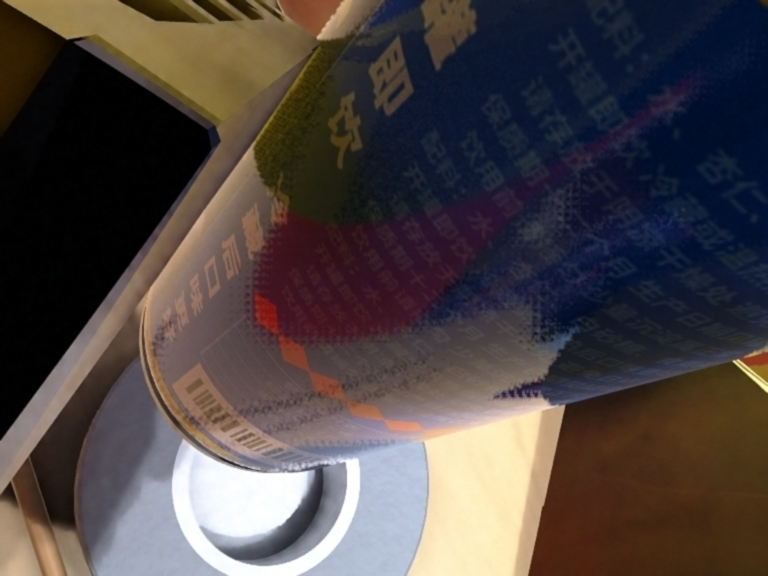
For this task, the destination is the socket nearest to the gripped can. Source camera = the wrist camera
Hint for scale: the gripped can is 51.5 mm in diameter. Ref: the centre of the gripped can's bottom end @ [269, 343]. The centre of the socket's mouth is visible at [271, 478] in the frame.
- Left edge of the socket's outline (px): [187, 477]
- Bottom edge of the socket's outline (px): [267, 566]
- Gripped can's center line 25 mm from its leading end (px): [321, 307]
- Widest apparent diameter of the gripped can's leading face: 253 px
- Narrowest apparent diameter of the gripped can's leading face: 232 px
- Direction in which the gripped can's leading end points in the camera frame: [-0.49, 0.31, 0.82]
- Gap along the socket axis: 101.3 mm
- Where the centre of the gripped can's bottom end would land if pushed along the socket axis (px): [184, 403]

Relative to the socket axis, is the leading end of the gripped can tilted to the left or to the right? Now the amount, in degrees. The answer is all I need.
Left, 5 degrees

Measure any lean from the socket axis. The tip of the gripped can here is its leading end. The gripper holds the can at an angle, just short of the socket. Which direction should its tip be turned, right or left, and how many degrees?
Right, 5 degrees

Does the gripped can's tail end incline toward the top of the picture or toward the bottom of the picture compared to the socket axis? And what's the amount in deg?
Up, 4 degrees

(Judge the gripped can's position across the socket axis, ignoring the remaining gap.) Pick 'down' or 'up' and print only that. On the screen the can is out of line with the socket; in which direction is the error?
up

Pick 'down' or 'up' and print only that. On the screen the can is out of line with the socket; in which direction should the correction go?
down
